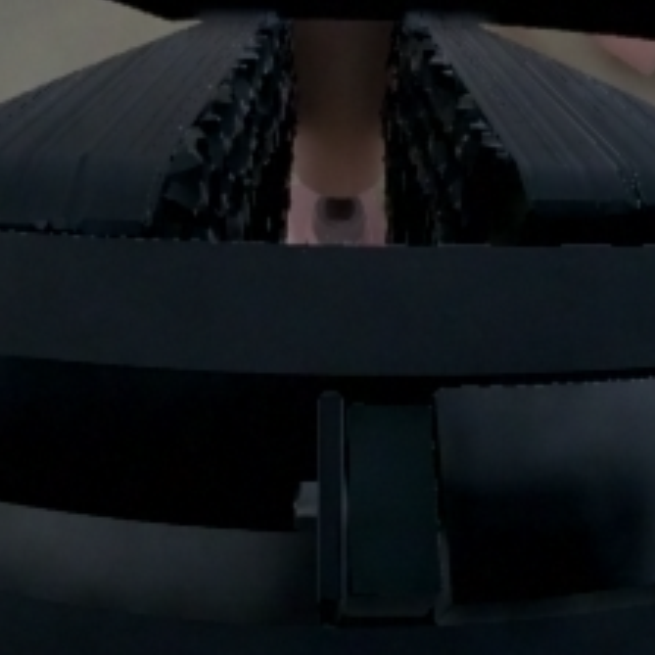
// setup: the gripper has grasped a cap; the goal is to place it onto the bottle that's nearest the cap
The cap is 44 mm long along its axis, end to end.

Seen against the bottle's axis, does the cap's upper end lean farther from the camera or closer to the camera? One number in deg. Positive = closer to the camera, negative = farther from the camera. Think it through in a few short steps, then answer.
Bottom at (339, 157)
30 mm back along its center line: (341, 39)
If it were straight, that would be at (343, 37)
The difference has a component of 2.5 px closer to the camera
At about 4.67 px/mm, that's 2.5 / 4.67 = 0.5 mm
Its upper end leans asin(0.5 / 30) = 1° that way, so its bottom points farther from the camera
=> 1
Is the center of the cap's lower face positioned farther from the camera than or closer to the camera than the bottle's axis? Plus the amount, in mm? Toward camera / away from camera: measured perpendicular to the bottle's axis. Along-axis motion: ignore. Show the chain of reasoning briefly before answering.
Bottom at (339, 157), bottle at (339, 208)
Gap along the axis ≈ 20.6 mm
Pushed straight on, it lands at (337, 218)
Its miss has a component of 9.9 px closer to the camera
Scale that way ≈ 4.14 px/mm
Offset = 9.9 / 4.14 = 2.4 mm
=> Closer, 2.4 mm
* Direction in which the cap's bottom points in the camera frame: [-0.04, 0.58, 0.81]
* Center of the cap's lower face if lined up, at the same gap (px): (341, 147)
